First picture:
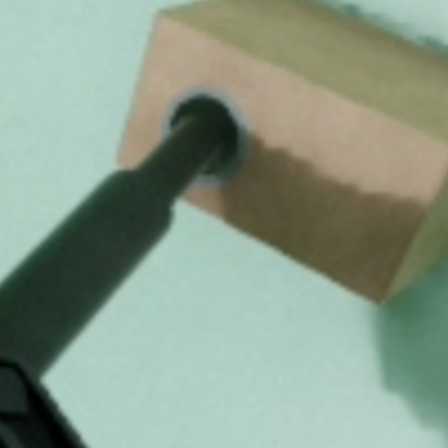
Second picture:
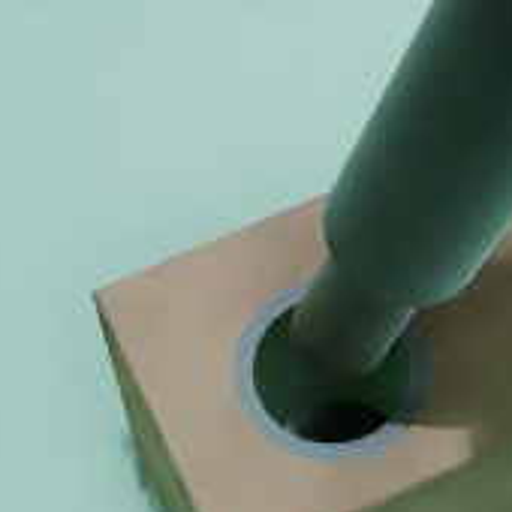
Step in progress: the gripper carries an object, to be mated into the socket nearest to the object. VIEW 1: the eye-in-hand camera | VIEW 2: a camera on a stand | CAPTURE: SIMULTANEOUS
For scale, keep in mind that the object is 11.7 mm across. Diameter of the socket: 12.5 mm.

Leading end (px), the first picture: x=200, y=136
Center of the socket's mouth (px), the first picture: x=203, y=136
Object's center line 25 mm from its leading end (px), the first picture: x=129, y=212
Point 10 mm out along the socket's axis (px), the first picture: x=168, y=150
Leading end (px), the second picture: x=337, y=336
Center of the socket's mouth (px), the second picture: x=331, y=369
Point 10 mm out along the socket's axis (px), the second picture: x=328, y=320
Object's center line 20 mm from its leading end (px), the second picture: x=394, y=245
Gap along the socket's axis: 3.3 mm
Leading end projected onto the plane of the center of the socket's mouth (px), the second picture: x=338, y=351
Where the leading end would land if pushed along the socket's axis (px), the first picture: x=211, y=132

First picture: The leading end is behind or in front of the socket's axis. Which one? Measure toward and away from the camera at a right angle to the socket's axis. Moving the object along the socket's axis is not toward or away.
In front

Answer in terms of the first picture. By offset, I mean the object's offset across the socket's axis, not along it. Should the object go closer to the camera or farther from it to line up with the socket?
Farther

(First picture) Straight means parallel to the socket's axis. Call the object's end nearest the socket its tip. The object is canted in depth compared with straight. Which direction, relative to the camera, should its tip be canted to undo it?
Toward the camera
